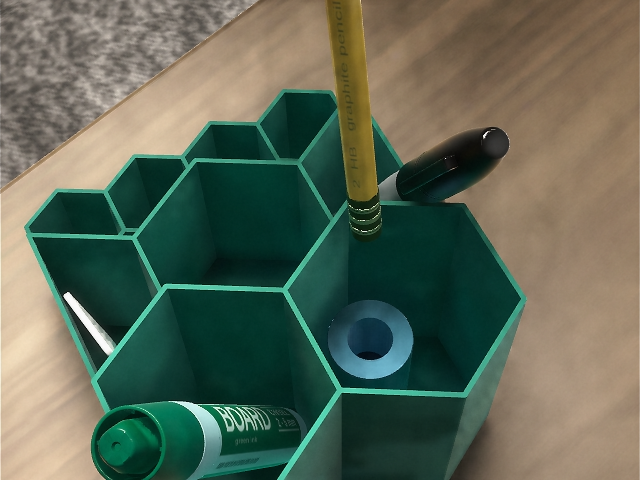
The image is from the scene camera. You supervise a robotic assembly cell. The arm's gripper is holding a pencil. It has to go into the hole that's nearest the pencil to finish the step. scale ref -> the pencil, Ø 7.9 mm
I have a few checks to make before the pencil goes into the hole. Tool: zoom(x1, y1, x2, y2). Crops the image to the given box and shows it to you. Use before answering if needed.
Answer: zoom(190, 90, 520, 420)
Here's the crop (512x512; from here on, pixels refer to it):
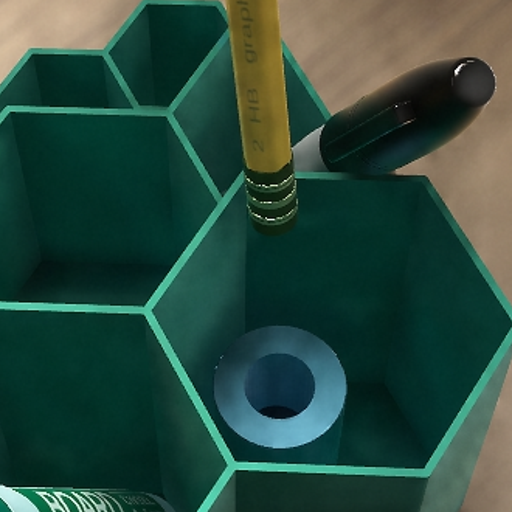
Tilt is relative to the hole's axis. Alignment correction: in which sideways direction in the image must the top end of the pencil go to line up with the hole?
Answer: Right
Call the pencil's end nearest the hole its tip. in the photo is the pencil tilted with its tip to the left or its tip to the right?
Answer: right
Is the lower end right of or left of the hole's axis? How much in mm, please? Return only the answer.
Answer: left, 2 mm
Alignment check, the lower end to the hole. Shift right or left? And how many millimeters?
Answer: right, 2 mm
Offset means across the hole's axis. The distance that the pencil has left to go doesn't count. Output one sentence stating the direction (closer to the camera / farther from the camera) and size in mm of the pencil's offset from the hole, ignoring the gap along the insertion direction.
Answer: The pencil is 7 mm farther from the camera.
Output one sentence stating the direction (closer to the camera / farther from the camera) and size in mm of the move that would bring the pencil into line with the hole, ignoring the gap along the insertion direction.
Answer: Move it 7 mm closer to the camera.
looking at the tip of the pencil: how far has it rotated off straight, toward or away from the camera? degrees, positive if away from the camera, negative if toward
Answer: -13.6°
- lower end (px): (274, 219)
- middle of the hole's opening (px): (279, 385)
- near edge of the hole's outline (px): (277, 419)
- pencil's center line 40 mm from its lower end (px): (254, 34)
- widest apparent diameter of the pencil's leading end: 50 px
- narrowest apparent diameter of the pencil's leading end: 37 px
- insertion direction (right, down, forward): [0.02, 0.46, 0.89]
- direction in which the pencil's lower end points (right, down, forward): [0.10, 0.65, 0.75]
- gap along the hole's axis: 53 mm
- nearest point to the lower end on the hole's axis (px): (287, 256)
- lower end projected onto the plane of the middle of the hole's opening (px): (268, 352)
